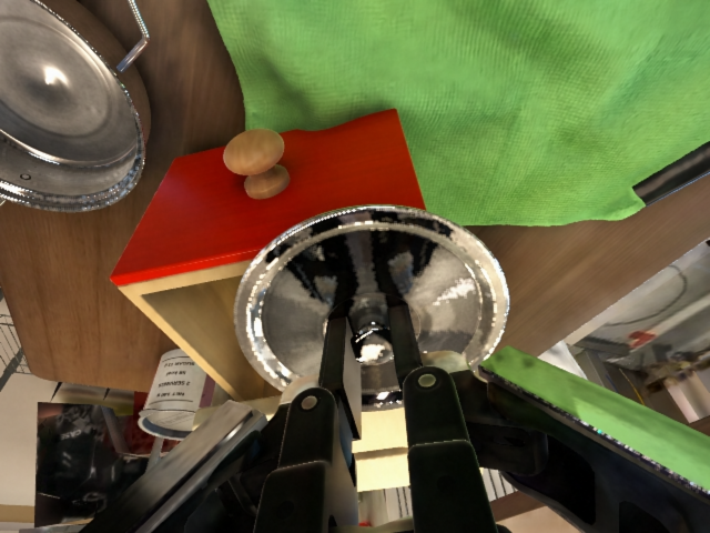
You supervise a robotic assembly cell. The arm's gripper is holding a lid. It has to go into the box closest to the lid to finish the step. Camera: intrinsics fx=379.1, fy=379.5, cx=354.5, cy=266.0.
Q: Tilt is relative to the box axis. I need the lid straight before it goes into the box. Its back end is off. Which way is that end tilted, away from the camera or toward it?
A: Toward the camera.
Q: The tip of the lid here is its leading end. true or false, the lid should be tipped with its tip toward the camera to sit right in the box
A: true
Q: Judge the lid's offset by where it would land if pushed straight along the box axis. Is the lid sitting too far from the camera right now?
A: No
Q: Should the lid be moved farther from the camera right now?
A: Yes
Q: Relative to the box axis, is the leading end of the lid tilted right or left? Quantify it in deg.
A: 0.4° right
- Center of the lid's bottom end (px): [371, 323]
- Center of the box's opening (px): [316, 350]
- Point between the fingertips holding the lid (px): [373, 335]
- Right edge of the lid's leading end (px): [484, 320]
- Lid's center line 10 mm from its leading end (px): [373, 343]
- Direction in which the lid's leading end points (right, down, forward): [-0.04, -0.57, 0.82]
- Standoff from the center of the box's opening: 11.5 mm
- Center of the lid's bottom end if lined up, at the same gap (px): [316, 373]
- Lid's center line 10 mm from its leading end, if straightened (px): [373, 347]
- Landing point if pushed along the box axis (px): [369, 299]
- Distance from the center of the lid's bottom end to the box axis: 42.9 mm
